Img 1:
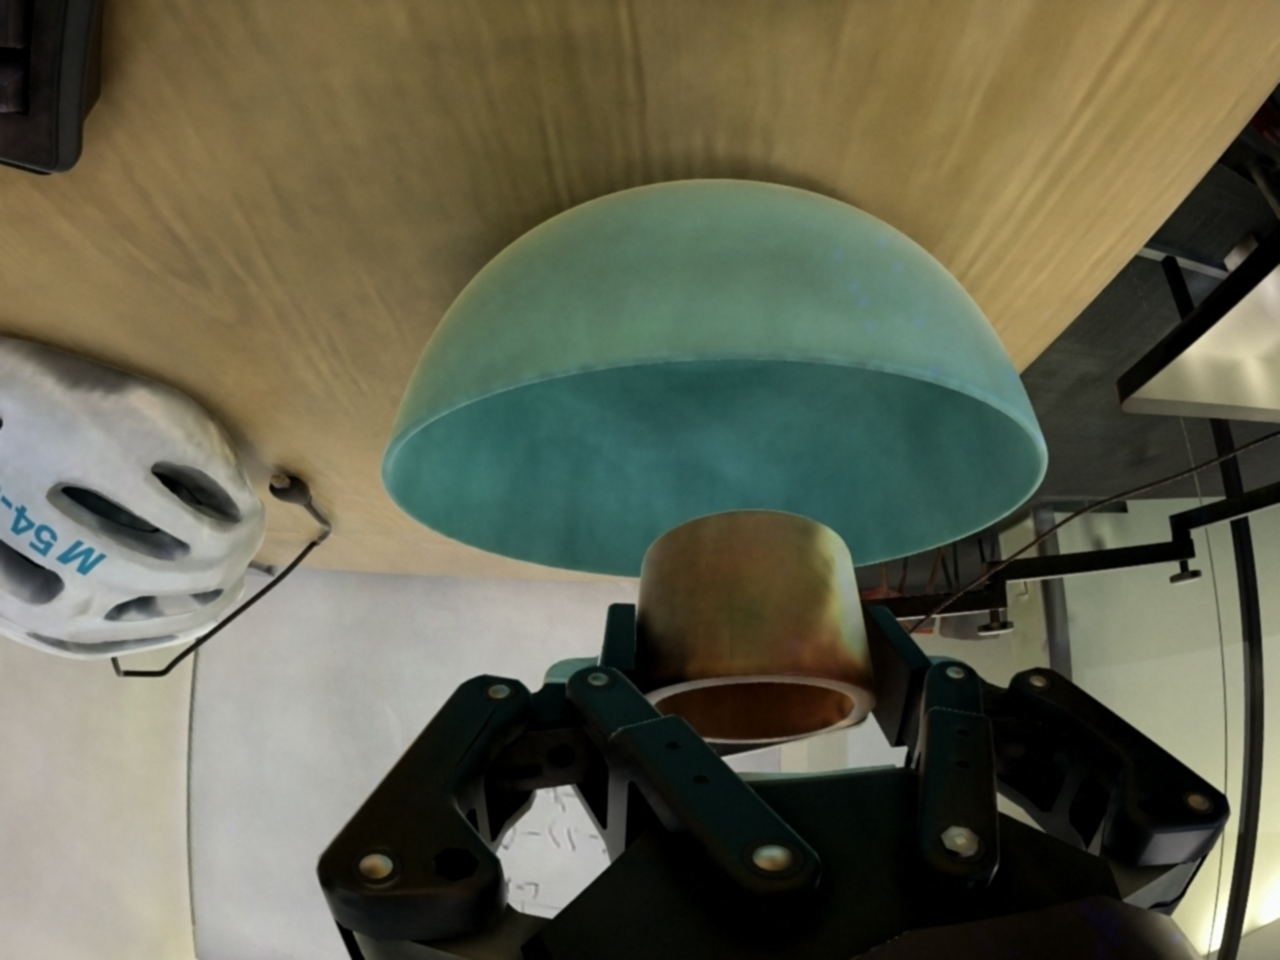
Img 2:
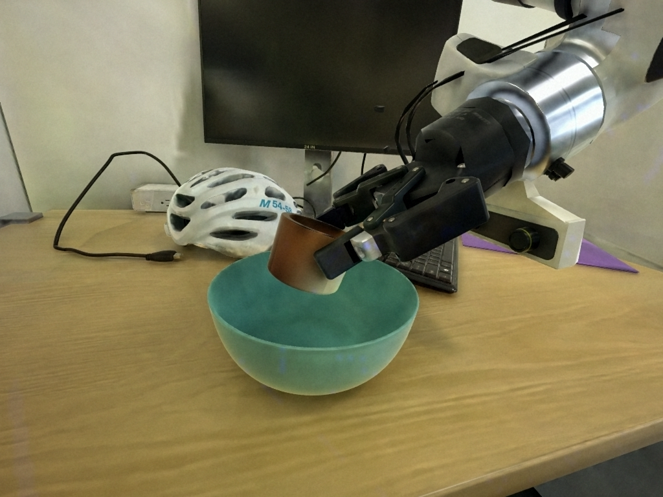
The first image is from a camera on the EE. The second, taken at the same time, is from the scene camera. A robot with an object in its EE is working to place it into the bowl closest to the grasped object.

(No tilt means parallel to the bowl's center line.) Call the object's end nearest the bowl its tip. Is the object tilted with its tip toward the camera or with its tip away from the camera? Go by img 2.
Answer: It's tilted 6° with its tip toward the camera.
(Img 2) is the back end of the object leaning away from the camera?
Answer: yes
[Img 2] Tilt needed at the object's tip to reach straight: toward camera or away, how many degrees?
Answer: Away, 6°
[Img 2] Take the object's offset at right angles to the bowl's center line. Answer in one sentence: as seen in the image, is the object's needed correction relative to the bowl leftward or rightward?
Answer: Its needed correction is rightward.
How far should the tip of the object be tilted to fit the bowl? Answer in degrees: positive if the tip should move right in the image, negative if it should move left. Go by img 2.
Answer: +17°
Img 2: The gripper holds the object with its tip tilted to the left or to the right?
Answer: The tip is tilted to the left.
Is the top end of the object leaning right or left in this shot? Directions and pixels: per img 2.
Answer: Right.
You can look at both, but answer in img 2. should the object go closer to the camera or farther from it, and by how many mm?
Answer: farther from the camera, 12.4 mm
